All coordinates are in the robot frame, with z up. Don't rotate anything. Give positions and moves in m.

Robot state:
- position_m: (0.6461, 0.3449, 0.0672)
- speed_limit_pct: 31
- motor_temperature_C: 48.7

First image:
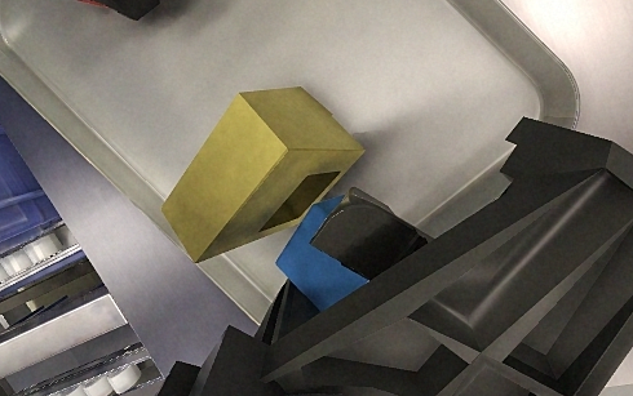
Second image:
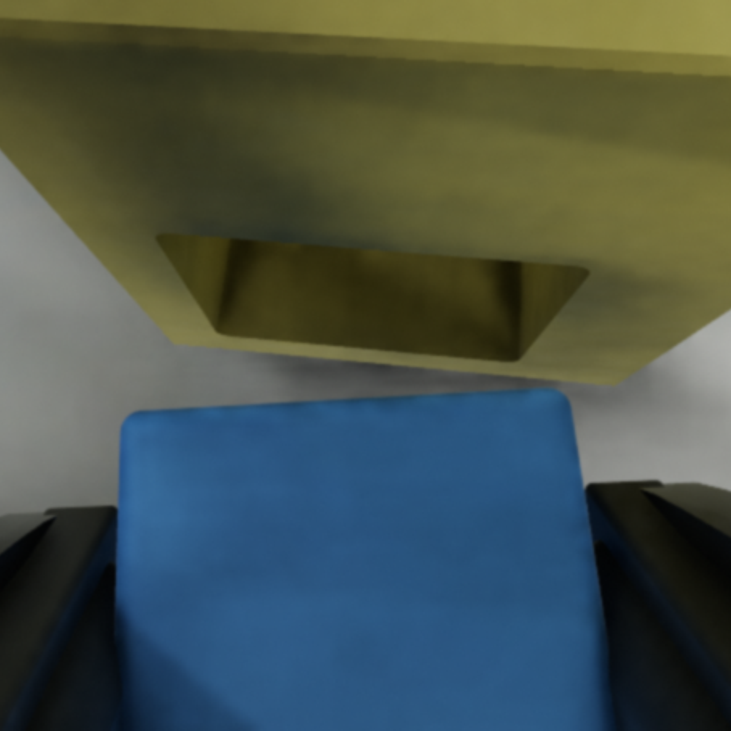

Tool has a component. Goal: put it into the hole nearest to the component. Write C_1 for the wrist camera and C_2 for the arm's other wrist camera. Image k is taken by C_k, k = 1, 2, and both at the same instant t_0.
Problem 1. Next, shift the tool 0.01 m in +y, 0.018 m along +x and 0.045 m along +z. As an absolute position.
(0.6641, 0.3549, 0.1122)
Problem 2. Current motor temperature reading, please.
48.7 C
